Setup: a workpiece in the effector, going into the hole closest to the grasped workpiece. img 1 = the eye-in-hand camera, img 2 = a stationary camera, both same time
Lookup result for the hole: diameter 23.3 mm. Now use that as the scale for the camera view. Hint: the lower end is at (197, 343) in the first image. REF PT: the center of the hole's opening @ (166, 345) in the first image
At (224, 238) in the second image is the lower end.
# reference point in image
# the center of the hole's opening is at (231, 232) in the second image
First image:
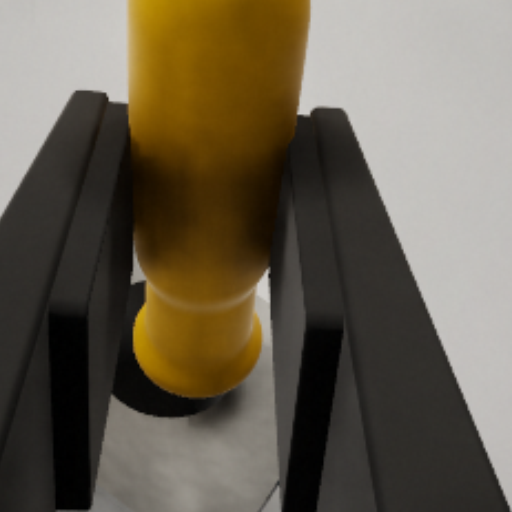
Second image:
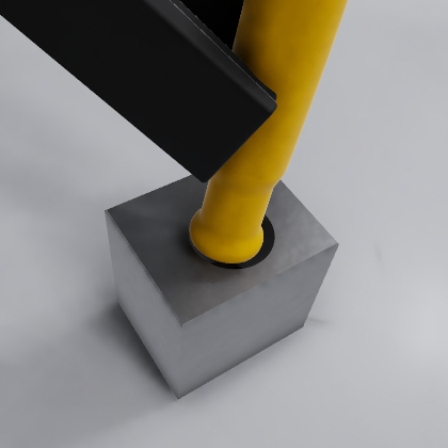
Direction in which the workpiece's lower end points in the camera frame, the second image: [-0.20, 0.68, 0.71]
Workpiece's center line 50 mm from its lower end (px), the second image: (277, 60)
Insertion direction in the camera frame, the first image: [-0.29, 0.53, 0.80]
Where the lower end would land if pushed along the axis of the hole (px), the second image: (224, 243)

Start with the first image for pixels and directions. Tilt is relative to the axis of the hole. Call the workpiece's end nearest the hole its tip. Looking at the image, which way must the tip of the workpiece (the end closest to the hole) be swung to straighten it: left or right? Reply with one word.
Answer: left
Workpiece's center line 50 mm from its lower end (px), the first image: (212, 118)
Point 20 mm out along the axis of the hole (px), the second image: (239, 182)
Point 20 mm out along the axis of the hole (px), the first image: (194, 281)
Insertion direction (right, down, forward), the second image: [-0.08, 0.57, 0.82]
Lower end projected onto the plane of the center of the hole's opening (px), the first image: (194, 350)
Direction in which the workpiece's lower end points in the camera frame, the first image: [-0.11, 0.59, 0.80]
